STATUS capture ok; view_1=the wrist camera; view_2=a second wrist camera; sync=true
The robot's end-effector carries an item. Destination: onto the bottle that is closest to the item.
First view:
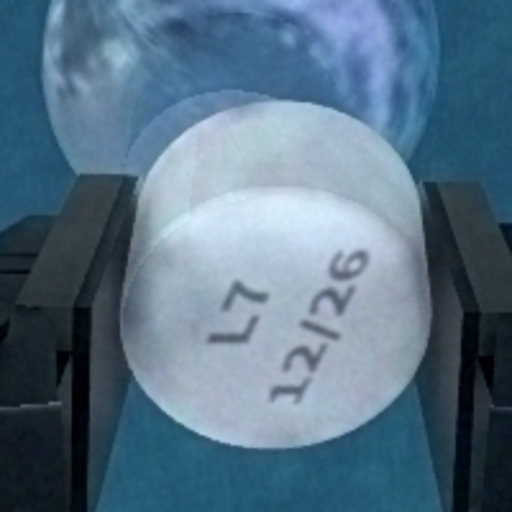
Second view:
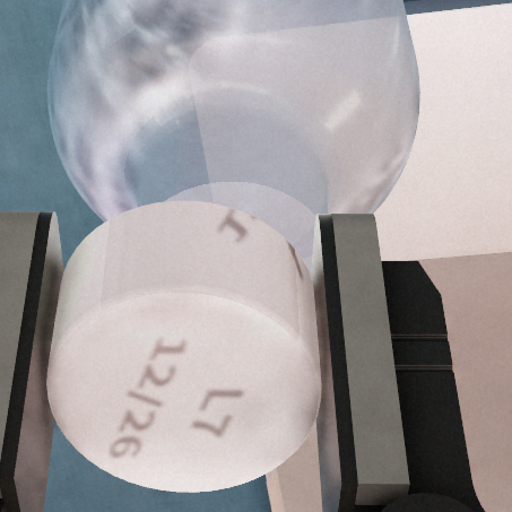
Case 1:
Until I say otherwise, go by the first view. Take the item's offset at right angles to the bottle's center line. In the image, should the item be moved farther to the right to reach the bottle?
No
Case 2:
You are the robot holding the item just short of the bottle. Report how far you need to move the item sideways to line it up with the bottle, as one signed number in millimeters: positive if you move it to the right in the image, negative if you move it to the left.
-5.6 mm
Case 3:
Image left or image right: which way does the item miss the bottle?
Image right
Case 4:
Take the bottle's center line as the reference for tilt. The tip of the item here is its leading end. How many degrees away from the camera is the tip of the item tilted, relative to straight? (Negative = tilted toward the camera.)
-4°
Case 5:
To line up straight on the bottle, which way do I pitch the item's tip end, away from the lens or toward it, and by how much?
Away from the lens, 4°
